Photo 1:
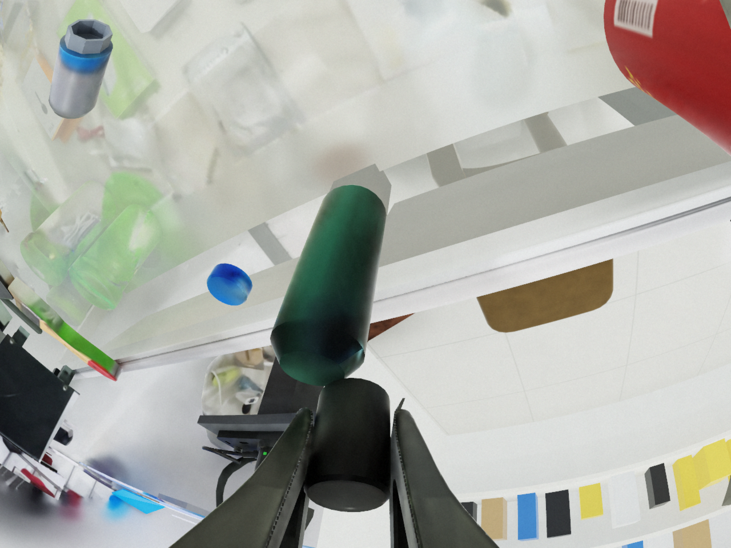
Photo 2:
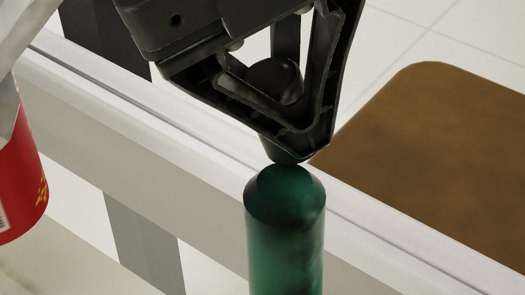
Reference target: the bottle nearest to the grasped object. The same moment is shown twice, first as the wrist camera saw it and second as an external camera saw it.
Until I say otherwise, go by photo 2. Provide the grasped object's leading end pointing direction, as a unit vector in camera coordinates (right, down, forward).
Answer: [0.29, 0.66, 0.69]
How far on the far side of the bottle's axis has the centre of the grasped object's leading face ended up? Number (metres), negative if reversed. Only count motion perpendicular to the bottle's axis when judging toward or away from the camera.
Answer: 0.0154
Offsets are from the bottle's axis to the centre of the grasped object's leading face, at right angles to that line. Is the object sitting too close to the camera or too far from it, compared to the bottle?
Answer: Too far
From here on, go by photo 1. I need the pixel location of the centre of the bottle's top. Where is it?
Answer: [311, 370]
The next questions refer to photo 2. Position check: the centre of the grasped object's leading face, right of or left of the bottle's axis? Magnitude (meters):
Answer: 0.0035 m right
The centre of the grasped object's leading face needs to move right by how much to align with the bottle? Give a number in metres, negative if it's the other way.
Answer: -0.0035
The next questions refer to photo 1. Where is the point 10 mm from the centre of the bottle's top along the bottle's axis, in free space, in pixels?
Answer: [303, 401]
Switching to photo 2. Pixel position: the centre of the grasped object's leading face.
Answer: [294, 142]
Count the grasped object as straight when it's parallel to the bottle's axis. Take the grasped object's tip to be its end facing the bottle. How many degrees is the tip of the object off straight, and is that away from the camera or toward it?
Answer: 2°, away from the camera
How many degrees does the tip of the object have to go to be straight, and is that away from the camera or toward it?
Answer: 2°, toward the camera
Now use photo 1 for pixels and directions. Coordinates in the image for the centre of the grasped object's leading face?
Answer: [354, 401]
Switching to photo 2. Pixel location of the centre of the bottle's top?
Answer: [284, 182]
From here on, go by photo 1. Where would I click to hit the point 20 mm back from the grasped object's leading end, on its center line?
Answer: [349, 459]
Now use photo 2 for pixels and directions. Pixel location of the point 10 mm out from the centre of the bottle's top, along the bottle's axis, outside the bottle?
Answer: [283, 161]
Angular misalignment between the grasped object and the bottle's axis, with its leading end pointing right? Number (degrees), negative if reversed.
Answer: 16
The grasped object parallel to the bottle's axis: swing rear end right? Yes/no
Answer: yes
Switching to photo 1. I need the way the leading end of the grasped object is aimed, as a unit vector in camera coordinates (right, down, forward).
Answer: [0.04, -0.49, 0.87]
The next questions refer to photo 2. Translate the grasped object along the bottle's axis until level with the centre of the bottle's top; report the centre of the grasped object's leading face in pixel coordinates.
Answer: [294, 149]
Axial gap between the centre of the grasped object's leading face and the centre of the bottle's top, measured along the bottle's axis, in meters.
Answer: 0.0037 m
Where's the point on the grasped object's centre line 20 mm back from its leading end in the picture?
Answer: [277, 101]
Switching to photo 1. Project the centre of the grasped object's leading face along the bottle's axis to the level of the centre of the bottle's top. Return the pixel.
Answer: [356, 391]
